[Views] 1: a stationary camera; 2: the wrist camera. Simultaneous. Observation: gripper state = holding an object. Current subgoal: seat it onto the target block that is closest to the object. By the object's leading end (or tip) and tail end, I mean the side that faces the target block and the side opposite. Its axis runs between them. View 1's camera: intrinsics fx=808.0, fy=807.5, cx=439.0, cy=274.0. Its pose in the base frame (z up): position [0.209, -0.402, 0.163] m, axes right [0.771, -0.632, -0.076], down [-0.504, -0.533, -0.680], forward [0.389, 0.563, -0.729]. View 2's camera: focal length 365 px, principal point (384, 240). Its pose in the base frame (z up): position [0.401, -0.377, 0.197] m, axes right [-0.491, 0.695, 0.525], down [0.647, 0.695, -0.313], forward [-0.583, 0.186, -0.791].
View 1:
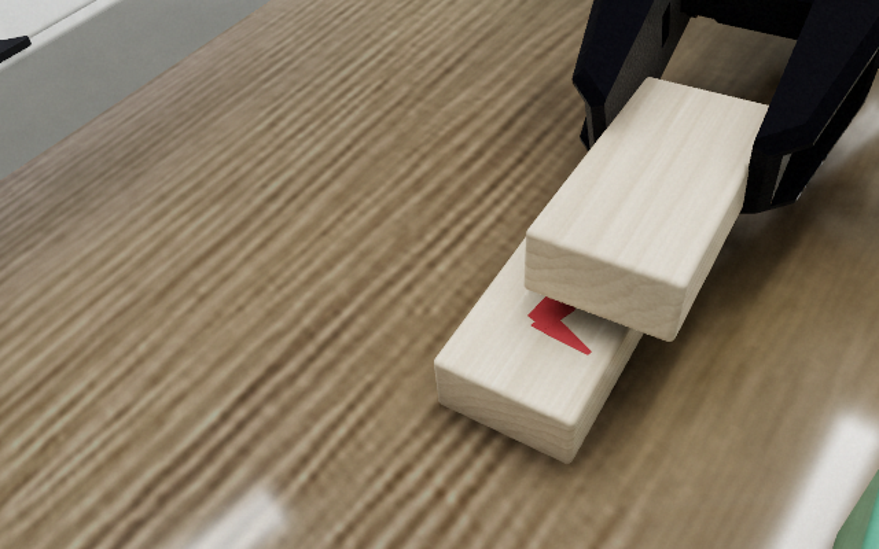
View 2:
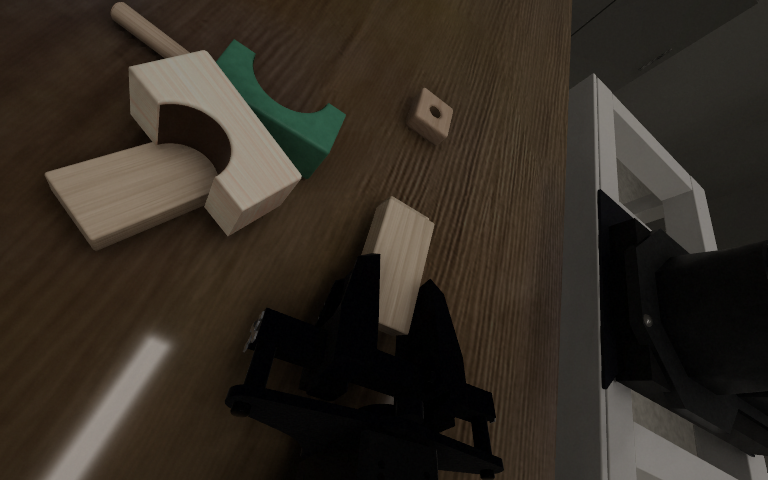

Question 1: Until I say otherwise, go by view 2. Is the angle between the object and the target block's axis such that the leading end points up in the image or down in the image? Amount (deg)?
up, 3 deg
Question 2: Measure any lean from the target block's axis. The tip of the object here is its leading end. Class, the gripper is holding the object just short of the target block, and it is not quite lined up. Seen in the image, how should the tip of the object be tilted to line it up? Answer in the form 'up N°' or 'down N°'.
down 3°
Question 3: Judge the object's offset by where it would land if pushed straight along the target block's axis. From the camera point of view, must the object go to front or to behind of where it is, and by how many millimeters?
To behind, 18.6 mm
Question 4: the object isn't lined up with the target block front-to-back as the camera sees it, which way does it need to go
back, away from the camera
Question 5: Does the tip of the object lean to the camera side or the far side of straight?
It leans to the far side, by 3°.
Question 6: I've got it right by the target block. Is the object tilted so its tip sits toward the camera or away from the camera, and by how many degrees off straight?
Tip away from the camera, 3°
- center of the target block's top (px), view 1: (572, 280)
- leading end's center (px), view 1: (652, 222)
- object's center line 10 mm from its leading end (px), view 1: (660, 180)
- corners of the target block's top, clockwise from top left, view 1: (570, 171), (696, 210), (574, 425), (429, 360)
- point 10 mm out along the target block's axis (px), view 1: (574, 243)
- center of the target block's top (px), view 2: (400, 249)
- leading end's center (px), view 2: (383, 268)
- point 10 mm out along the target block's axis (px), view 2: (411, 243)
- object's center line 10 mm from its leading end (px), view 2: (394, 264)
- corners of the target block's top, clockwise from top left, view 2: (391, 193), (430, 217), (410, 310), (363, 288)
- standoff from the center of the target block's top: 4.6 mm
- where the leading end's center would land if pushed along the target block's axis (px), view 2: (379, 271)
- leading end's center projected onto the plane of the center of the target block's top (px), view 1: (650, 239)
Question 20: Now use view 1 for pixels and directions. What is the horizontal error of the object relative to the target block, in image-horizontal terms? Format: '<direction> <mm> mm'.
right 13.8 mm
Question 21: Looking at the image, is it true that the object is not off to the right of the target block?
No
